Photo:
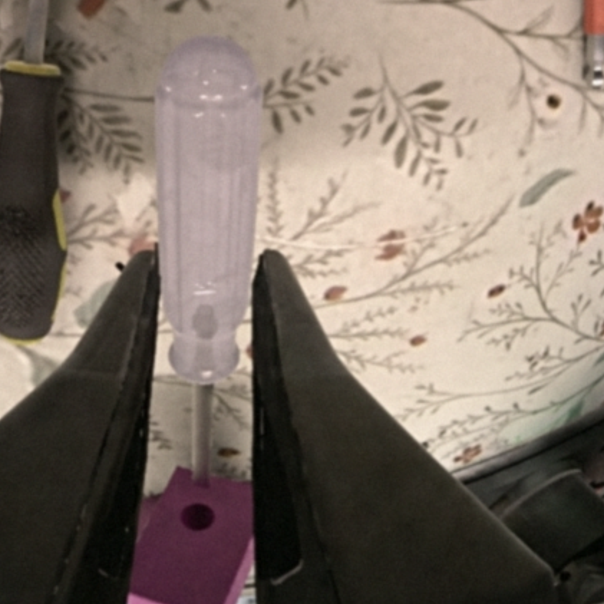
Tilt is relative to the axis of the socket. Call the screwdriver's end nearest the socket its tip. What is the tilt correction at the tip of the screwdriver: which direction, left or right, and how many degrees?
Right, 3.4°
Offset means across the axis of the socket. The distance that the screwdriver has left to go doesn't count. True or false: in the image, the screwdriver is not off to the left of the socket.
True
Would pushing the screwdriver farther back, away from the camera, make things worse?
Yes
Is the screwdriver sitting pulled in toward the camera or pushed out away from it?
Pushed out away from the camera, 6.9 mm.
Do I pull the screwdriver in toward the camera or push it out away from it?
Pull it in toward the camera, 6.9 mm.
